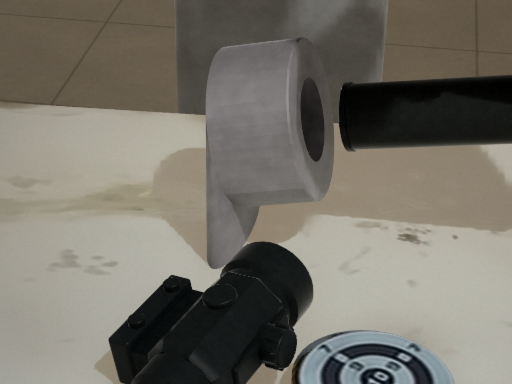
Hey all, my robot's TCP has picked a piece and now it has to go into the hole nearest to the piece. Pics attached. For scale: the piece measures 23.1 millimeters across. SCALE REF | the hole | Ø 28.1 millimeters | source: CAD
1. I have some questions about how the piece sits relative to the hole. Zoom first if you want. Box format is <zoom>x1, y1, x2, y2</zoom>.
<zoom>202, 0, 512, 310</zoom>
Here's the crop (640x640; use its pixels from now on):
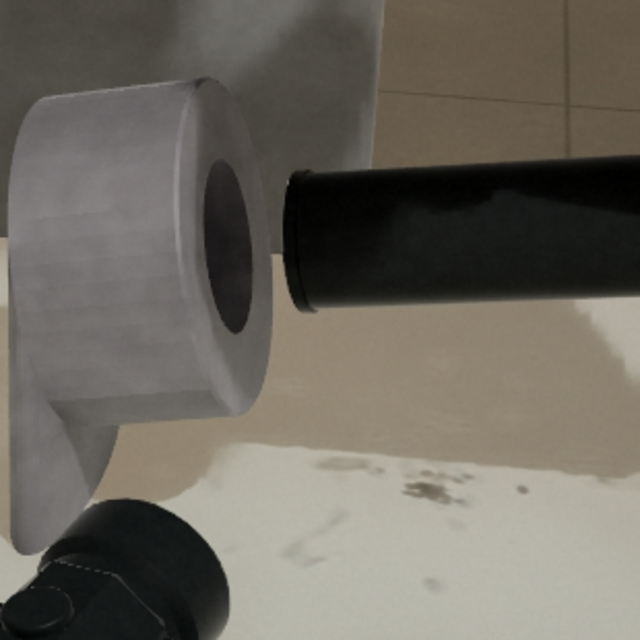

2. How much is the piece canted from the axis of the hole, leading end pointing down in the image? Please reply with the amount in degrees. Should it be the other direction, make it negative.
-3

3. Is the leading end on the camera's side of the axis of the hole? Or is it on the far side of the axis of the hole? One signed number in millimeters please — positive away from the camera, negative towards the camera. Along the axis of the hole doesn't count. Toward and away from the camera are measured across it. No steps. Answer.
5.1
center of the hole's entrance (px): (228, 246)
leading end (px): (298, 242)
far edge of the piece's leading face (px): (315, 240)
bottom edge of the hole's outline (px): (237, 334)
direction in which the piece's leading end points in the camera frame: [-0.95, 0.03, 0.32]
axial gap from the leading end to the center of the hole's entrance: 10.2 mm
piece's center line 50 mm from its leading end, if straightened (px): (612, 211)
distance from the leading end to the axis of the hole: 5.1 mm
